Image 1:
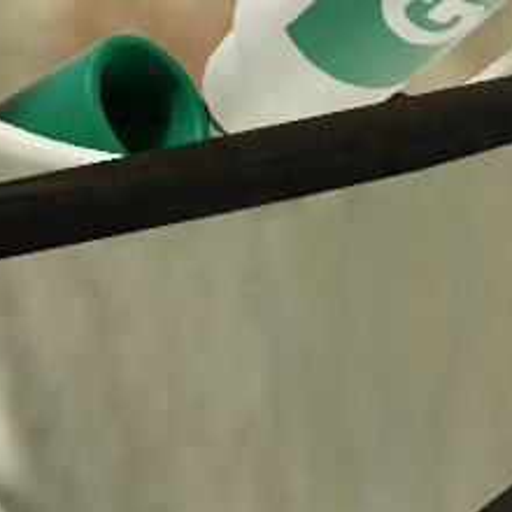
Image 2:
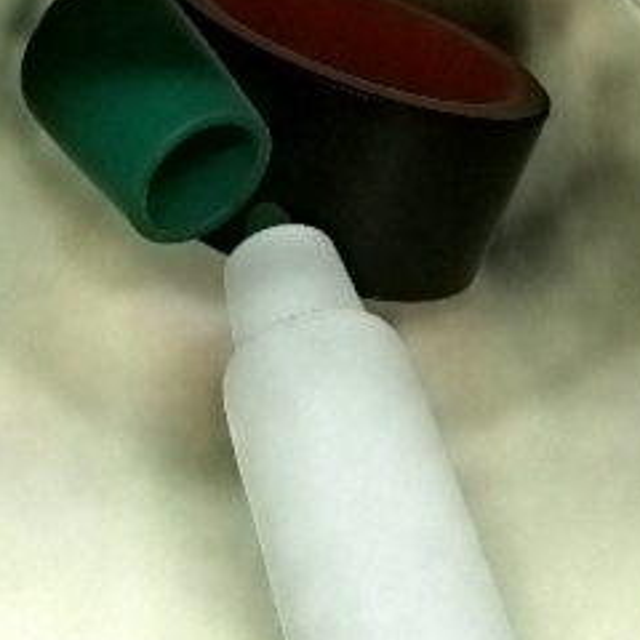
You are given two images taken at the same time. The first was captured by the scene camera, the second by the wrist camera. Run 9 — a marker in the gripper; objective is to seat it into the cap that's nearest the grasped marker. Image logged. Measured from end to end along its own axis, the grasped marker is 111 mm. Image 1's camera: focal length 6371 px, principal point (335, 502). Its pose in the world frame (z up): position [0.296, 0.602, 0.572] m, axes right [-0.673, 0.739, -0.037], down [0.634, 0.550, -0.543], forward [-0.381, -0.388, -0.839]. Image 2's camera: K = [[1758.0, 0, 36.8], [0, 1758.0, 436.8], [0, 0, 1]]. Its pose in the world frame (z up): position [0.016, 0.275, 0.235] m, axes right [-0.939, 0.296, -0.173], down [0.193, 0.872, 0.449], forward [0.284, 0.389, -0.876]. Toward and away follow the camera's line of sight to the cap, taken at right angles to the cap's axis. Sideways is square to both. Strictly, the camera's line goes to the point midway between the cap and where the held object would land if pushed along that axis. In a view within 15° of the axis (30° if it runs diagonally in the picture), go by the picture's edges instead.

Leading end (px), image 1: (223, 120)
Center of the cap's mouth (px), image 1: (151, 109)
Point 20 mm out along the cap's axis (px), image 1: (283, 22)
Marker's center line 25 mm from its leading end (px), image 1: (330, 25)
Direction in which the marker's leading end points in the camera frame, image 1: [-0.42, 0.31, 0.85]
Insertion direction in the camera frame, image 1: [-0.65, 0.38, 0.66]
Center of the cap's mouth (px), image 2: (203, 180)
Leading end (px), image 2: (263, 212)
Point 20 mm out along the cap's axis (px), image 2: (308, 316)
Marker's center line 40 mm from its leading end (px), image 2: (363, 536)
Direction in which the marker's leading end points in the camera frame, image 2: [-0.14, -0.77, 0.62]
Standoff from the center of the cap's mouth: 3.4 mm
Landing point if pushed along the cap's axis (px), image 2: (245, 191)
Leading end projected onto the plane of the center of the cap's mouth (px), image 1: (201, 134)
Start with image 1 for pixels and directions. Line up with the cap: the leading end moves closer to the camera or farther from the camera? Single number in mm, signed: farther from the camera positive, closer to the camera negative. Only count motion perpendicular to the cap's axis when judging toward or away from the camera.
-4.3
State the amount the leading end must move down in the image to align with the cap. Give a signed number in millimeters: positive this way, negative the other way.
-4.7
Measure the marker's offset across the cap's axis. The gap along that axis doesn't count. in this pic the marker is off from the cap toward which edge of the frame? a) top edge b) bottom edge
b
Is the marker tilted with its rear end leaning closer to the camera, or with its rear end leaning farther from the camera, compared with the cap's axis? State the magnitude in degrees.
Closer, 17.3°
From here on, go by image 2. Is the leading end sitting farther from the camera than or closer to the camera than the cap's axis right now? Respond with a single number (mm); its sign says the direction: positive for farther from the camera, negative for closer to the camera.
+5.8
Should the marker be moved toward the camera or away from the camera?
toward the camera
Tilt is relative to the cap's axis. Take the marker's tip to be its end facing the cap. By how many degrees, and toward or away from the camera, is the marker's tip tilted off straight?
9.7 degrees, away from the camera.
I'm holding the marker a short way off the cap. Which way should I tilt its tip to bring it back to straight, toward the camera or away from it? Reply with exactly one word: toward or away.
toward
